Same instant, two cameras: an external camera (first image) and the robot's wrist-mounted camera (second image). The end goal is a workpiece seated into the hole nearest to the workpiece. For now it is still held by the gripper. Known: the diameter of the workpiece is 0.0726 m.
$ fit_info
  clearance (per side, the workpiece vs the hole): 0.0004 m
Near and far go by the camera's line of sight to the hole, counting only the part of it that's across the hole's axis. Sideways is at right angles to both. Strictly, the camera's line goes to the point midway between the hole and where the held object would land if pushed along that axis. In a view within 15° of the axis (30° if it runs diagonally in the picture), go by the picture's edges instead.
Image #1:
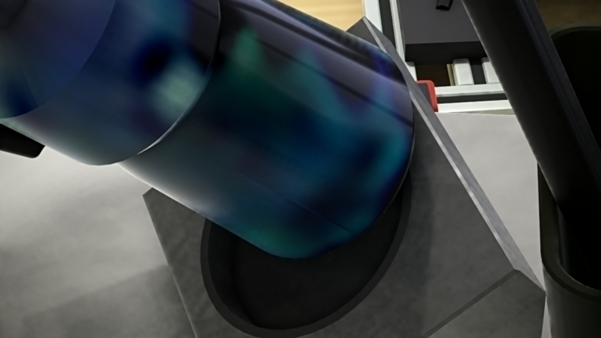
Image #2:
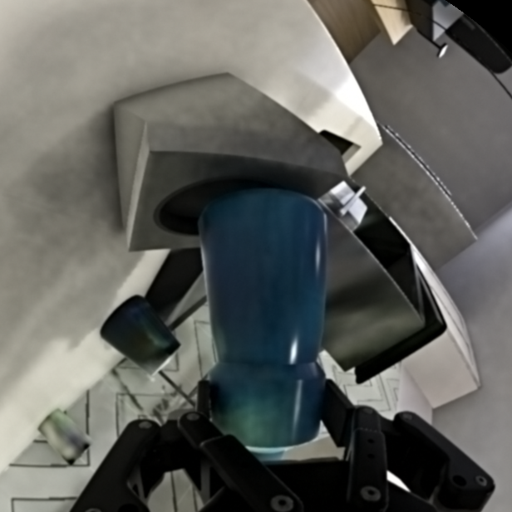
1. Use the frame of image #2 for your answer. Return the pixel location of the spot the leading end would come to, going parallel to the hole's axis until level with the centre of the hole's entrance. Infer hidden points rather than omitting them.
[260, 204]

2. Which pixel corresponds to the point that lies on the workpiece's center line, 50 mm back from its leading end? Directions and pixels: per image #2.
[266, 299]

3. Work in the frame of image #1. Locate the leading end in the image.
[325, 150]

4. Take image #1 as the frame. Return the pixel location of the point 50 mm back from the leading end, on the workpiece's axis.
[222, 98]

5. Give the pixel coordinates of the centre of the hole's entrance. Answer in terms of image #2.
[222, 211]

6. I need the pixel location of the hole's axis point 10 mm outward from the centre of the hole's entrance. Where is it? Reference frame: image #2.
[225, 226]

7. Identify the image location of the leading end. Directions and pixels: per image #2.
[262, 214]

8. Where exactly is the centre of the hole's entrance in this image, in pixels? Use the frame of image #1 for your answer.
[301, 219]

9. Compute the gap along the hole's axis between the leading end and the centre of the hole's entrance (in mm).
6.5 mm

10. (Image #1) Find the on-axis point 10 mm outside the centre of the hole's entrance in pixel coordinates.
[283, 207]

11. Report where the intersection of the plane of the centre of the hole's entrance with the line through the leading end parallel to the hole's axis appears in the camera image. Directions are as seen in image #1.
[335, 159]

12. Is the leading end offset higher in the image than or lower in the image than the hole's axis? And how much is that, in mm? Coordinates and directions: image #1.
higher, 21.8 mm

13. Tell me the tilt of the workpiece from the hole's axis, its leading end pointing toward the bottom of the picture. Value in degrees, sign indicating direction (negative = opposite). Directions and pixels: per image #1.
-8

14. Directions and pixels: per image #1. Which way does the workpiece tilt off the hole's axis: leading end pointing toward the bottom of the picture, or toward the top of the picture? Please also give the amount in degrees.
up, 8°

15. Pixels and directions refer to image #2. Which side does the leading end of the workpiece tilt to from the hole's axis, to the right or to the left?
right

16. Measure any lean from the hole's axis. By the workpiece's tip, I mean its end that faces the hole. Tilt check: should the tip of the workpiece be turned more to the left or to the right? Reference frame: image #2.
left
